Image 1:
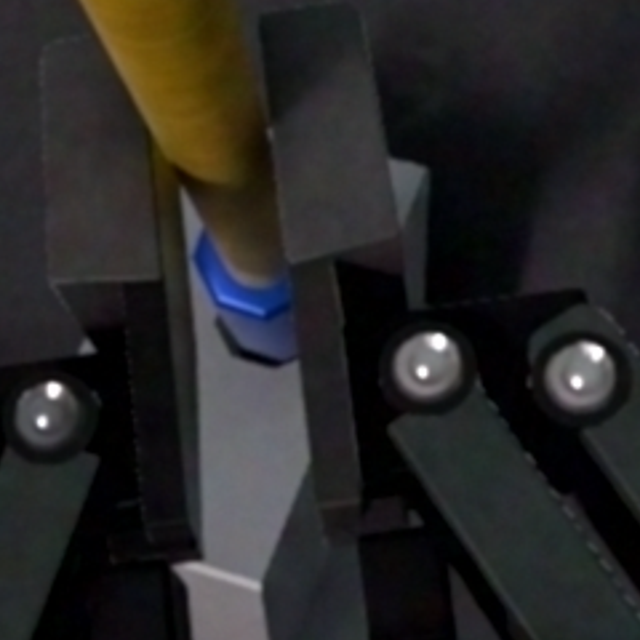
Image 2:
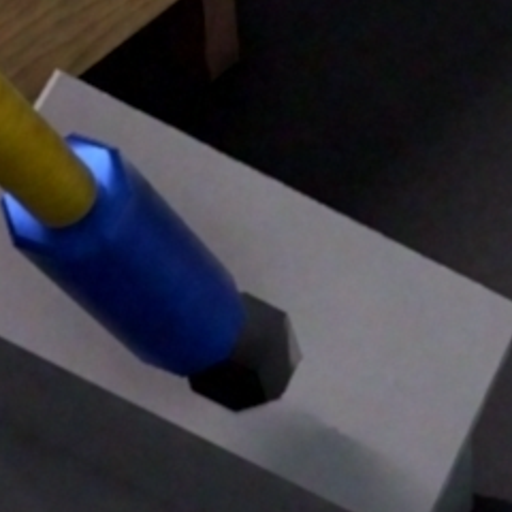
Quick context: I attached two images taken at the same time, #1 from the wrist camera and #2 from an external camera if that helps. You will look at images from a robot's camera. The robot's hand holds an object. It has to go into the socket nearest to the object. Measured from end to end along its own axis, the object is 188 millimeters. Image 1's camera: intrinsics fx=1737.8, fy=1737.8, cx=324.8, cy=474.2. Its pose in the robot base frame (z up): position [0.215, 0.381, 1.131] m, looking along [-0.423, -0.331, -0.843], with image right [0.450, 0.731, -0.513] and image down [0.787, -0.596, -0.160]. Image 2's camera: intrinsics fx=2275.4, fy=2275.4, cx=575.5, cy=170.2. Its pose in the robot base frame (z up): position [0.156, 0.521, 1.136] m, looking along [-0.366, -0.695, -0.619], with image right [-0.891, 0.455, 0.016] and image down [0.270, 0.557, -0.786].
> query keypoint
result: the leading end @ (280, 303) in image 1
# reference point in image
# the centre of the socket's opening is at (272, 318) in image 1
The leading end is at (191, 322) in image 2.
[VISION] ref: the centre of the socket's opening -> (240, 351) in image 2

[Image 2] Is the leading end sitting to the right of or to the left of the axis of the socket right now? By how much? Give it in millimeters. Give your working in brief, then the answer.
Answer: Leading end at (191, 322), socket at (240, 351)
Gap along the axis ≈ 15.8 mm
Pushed straight in, it lands at (177, 358)
Its miss has a component of 55.0 px left
Scale that way ≈ 7.77 px/mm
Offset = 55.0 / 7.77 = 7.1 mm
So: 7.1 mm left
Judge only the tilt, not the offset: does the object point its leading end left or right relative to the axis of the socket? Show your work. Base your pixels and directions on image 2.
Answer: Leading end at (191, 322)
50 mm back along its center line: (31, 162)
If it were straight, that would be at (244, 180)
The difference has a component of 204.5 px left
At about 9.84 px/mm, that's 204.5 / 9.84 = 20.8 mm
Its rear end leans asin(20.8 / 50) = 25° that way, so its leading end points right
So: right
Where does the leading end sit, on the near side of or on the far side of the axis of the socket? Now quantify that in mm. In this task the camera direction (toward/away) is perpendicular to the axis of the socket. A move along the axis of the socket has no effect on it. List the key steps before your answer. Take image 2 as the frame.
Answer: Image 2: leading end at (191, 322), socket at (240, 351)
Image 1: leading end at (280, 303), socket at (272, 318)
Let g be the gap along the axis, d the offset away from image 2's camera, and s the offset to the right in image 2
s ≈ -7.1 mm
In image 2 it looks 0.8 mm out along the axis: 0.31 g + 0.95 d + 0.04 s = 0.8
In image 1 it looks 1.8 mm out along the axis: 0.54 g + 0.29 d + 0.79 s = 1.8
Solving: g = 15.9 mm, d = -4.0 mm
So: 4.0 mm to the near side
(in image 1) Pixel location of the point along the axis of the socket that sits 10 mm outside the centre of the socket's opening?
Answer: (268, 278)
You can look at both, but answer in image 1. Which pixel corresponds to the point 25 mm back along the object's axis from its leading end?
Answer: (269, 274)
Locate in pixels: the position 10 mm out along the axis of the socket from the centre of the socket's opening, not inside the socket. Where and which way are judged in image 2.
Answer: (250, 329)
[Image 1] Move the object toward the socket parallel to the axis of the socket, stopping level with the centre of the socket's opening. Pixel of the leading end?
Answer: (286, 366)
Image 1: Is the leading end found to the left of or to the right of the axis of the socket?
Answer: right
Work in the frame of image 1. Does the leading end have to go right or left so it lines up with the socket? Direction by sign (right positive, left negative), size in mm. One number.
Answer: -1.3
